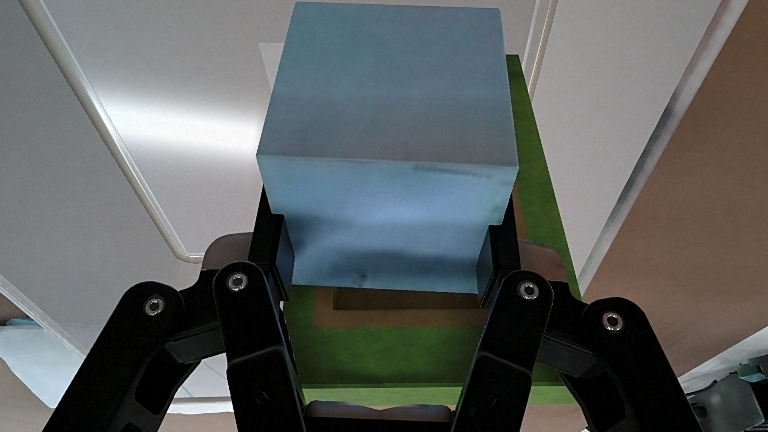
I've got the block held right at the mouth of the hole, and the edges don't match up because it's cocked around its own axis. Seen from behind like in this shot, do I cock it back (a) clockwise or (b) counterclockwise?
b

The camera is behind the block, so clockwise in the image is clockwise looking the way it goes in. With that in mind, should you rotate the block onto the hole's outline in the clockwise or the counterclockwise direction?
Rotate it in the counterclockwise direction.

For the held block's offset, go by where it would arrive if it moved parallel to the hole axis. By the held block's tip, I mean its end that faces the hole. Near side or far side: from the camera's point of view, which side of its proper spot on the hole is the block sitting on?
Far side

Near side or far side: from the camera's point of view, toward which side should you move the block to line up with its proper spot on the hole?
Near side

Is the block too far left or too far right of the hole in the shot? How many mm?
Left, 11.9 mm
